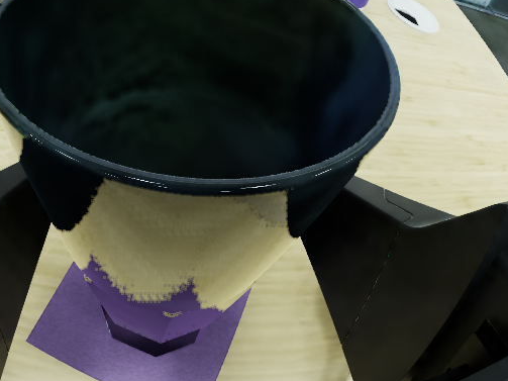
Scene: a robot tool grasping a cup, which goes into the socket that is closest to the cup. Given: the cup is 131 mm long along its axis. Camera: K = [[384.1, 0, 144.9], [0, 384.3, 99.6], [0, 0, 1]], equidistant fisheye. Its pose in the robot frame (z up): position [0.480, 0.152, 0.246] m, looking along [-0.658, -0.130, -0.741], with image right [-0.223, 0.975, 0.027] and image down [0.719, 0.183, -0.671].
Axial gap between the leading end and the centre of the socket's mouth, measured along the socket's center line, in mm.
Hard to tell from nearly end-on: about 21 to 42 mm. A side view would settle it.
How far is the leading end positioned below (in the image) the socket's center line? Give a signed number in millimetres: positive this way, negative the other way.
0
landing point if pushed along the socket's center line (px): (158, 298)
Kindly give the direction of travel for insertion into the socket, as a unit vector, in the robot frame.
[0.00, 0.00, -1.00]
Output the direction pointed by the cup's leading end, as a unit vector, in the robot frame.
[0.10, 0.03, -0.99]
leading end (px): (161, 286)
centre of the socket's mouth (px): (157, 298)
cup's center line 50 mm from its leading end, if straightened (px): (171, 248)
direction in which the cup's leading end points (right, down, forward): [-0.02, 0.74, 0.67]
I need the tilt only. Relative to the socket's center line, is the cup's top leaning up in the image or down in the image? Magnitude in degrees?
up, 5.9°
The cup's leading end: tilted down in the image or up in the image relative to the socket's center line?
down
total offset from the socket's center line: 0 mm
